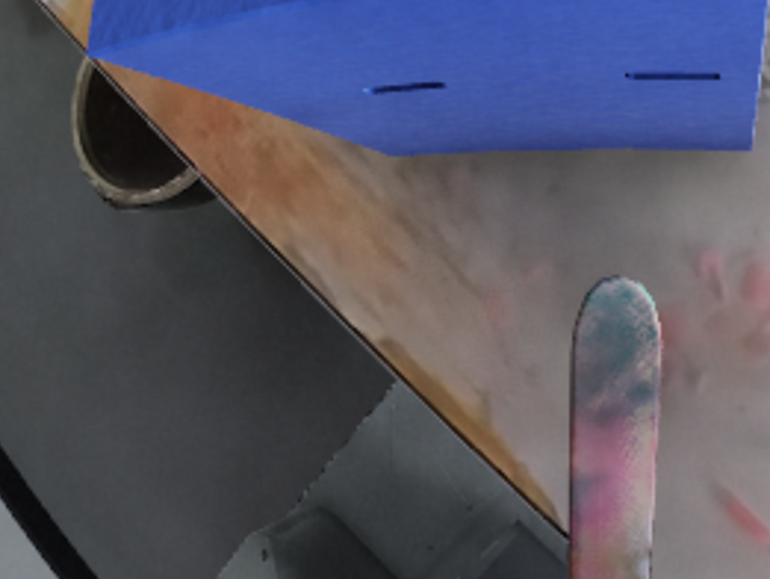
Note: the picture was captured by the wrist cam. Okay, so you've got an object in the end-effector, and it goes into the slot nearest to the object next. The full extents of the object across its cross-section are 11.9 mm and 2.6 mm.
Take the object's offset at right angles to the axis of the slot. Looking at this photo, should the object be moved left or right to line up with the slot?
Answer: It should be moved right.
